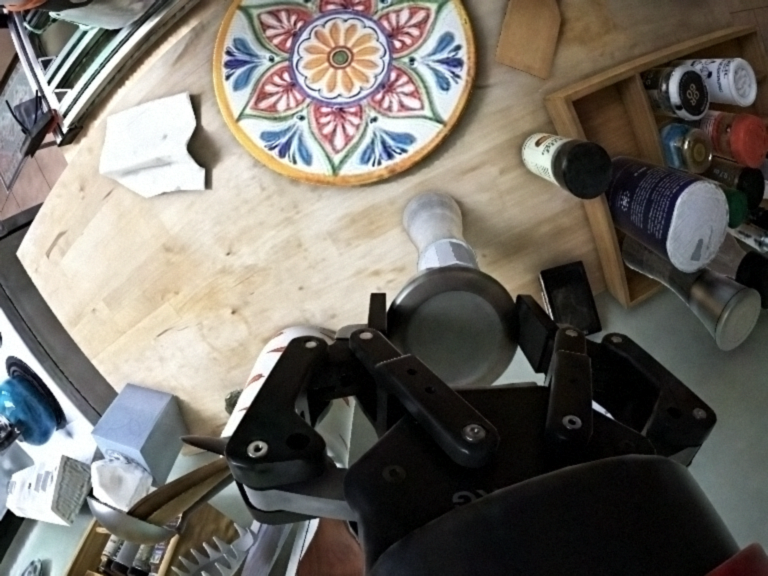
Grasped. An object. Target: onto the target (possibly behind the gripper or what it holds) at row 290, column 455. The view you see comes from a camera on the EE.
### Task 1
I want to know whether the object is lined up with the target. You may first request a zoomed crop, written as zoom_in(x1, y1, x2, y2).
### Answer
zoom_in(350, 180, 570, 400)
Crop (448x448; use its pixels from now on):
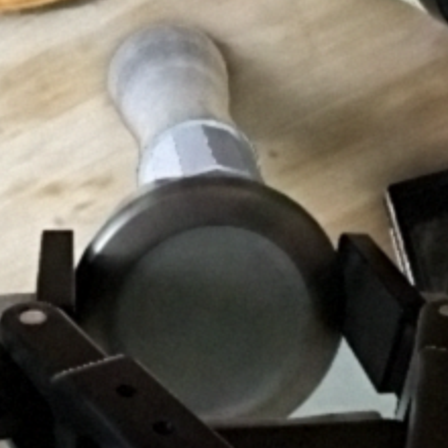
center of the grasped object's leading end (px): (176, 254)
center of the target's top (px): (214, 224)
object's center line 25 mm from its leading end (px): (188, 277)
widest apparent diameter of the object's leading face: 157 px
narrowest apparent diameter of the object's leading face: 150 px
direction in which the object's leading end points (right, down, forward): [0.01, -0.20, 0.98]
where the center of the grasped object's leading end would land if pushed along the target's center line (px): (169, 220)
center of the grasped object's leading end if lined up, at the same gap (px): (225, 258)
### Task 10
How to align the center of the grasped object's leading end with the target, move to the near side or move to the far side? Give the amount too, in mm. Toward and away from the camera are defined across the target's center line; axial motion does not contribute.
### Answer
far side, 6 mm
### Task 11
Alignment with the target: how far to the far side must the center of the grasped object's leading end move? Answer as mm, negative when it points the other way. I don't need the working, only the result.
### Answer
6
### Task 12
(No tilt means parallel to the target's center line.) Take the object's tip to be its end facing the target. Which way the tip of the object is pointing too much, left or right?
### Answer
It points too much to the left.
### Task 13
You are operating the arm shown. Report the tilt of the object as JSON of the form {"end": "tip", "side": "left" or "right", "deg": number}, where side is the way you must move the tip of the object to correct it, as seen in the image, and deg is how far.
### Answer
{"end": "tip", "side": "right", "deg": 5}
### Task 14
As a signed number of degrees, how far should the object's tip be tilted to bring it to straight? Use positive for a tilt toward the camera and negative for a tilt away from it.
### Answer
+14°
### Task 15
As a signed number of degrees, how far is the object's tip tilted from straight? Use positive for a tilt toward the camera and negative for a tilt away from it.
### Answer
-14°
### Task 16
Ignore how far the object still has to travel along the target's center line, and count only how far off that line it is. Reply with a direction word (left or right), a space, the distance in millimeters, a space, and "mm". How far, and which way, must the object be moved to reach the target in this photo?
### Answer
right 14 mm
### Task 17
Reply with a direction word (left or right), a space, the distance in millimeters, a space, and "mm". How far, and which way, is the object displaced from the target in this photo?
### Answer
left 14 mm
